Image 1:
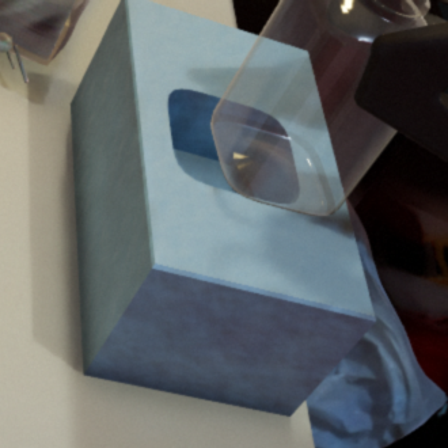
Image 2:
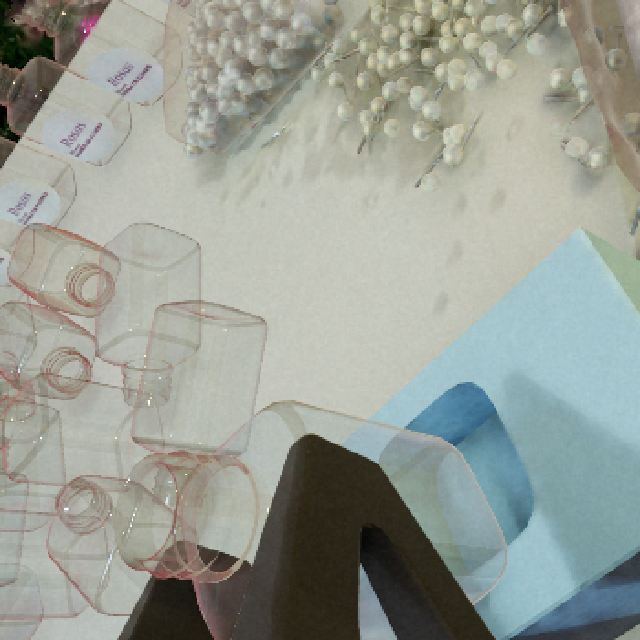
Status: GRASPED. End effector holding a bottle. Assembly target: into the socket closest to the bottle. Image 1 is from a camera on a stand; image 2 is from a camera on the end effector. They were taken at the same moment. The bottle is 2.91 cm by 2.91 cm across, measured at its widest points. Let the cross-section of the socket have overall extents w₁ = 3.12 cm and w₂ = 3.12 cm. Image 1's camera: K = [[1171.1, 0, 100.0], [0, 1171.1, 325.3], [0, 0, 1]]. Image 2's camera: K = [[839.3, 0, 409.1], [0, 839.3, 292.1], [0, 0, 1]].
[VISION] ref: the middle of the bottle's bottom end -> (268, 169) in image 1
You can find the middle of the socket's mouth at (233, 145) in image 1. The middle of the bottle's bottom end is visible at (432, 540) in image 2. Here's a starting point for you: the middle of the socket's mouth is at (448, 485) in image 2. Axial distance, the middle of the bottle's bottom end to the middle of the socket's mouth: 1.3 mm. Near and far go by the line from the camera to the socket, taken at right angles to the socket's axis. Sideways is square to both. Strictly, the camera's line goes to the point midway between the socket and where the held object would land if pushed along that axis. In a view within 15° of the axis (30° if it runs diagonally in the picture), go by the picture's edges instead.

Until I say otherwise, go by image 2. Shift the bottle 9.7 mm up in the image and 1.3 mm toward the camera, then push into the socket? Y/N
No. Tilt the bottle's rear end 4 deg away from the camera, pivoting on its leading end. Turn it 2 deg clockwise, as seen from its rear end. Then make that move, and guide it straight in.
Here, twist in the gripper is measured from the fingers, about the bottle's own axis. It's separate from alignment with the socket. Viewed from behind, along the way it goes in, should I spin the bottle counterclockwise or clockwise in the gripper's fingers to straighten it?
clockwise
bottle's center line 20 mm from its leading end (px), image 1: (315, 100)
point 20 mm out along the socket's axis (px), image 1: (276, 78)
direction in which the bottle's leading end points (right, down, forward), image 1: [-0.39, 0.64, 0.66]
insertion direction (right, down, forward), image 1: [-0.37, 0.60, 0.71]
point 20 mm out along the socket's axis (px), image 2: (369, 473)
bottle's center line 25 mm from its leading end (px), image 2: (334, 529)
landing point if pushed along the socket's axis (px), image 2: (437, 540)
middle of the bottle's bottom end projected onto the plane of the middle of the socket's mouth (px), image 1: (265, 174)
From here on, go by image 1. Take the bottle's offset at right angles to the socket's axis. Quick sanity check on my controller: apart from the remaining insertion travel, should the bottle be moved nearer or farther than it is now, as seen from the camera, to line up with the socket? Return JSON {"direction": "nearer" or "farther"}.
{"direction": "farther"}
